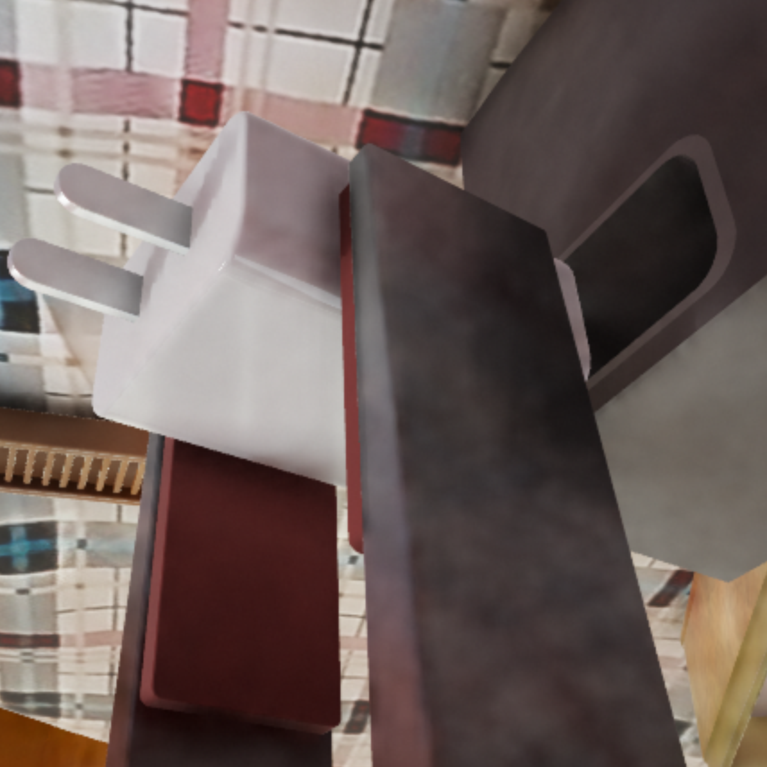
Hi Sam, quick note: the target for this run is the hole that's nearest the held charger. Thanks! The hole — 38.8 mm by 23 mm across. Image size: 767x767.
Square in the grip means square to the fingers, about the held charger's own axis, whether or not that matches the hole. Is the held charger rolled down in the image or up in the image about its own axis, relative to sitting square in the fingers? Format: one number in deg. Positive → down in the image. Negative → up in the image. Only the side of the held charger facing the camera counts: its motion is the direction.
0.9
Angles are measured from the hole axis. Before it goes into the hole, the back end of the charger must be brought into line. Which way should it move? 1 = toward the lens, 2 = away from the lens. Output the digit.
2
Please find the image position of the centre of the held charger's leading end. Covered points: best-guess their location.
[486, 390]
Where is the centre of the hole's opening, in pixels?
[605, 289]
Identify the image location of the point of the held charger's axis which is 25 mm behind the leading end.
[324, 329]
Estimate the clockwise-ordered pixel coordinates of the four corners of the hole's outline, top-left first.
[514, 309], [689, 137], [726, 263], [527, 430]
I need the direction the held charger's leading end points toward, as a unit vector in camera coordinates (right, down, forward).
[0.82, 0.31, 0.49]
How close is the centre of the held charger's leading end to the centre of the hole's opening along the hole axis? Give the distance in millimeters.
12 mm
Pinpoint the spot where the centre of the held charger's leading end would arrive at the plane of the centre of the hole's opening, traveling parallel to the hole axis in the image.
[558, 417]
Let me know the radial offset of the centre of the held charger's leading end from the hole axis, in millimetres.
18 mm
